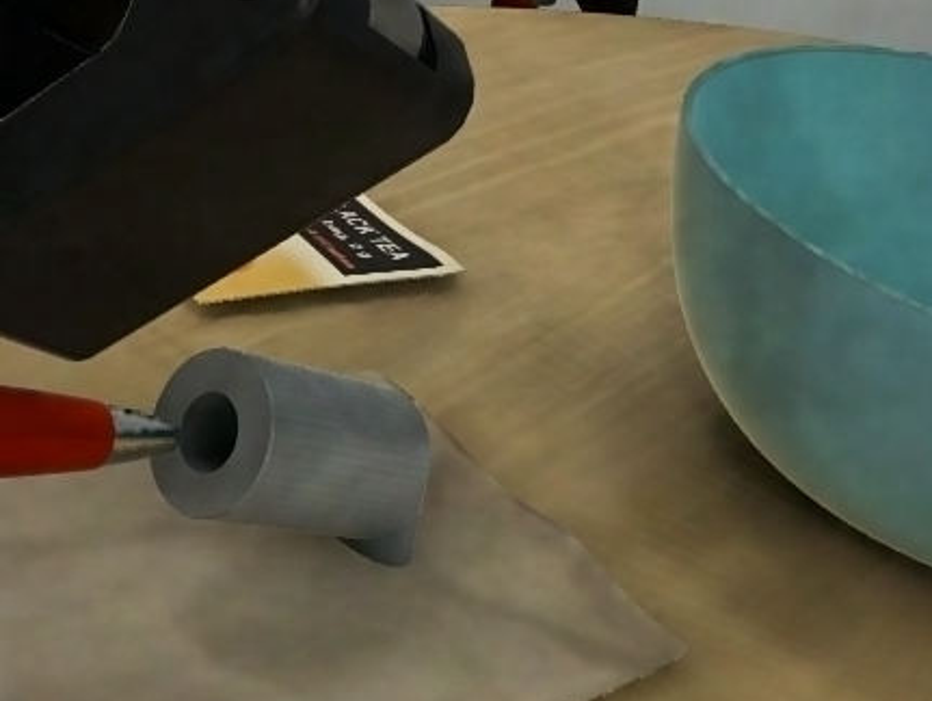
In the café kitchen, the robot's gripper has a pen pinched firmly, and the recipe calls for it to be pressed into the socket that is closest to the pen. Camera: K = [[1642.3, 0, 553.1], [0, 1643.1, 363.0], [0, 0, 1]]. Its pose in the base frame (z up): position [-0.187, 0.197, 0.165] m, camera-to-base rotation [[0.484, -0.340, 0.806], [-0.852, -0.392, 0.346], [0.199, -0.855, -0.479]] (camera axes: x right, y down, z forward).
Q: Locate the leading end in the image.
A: (173, 437)
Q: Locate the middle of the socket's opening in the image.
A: (208, 432)
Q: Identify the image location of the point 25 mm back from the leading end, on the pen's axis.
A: (34, 432)
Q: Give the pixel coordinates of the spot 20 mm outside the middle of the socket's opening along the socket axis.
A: (111, 414)
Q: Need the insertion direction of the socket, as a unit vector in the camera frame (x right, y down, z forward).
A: [0.56, 0.17, 0.81]
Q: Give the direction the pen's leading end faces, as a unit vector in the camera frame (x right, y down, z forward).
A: [0.60, 0.06, 0.80]
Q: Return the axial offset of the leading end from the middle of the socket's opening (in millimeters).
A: 12 mm
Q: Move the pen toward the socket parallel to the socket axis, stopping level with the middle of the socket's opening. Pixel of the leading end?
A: (232, 447)
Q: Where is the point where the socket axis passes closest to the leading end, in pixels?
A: (149, 421)
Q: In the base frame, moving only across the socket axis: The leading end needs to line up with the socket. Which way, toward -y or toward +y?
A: +y
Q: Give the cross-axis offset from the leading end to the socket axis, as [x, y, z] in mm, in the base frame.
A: [1.5, 6.1, -0.7]
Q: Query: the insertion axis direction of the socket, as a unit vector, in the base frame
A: [0.87, -0.26, -0.42]
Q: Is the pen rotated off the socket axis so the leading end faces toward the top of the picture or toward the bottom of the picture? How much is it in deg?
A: Up, 6.3°
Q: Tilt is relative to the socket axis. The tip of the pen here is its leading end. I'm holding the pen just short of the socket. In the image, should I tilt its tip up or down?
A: Down
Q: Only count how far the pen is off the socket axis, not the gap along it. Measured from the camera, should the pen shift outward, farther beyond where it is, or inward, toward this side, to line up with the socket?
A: Outward
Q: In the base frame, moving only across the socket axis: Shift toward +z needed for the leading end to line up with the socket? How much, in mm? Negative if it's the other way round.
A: -1
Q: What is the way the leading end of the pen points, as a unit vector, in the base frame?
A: [0.91, -0.26, -0.32]
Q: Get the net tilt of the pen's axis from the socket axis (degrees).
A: 6.5°
